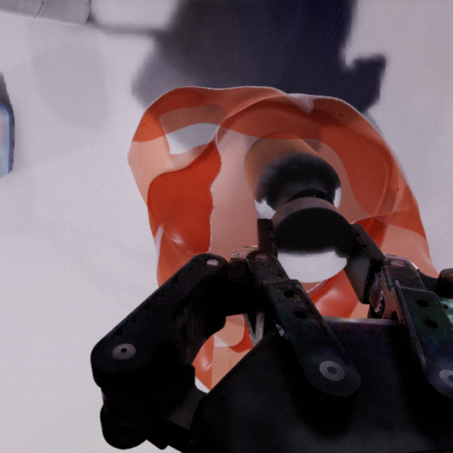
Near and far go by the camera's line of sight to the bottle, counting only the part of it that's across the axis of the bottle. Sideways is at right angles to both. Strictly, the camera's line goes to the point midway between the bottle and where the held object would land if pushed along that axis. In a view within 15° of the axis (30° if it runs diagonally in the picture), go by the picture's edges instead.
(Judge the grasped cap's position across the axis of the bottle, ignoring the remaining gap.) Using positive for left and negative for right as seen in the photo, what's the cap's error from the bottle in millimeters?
+6 mm
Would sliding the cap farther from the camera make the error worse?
No
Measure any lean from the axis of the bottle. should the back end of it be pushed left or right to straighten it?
right
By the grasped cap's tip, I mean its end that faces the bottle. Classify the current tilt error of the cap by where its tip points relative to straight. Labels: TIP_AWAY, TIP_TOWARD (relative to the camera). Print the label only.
TIP_AWAY
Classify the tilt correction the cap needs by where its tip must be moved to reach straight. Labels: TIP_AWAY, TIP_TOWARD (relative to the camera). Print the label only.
TIP_TOWARD
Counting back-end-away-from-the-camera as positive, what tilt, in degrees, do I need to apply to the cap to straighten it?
7 degrees
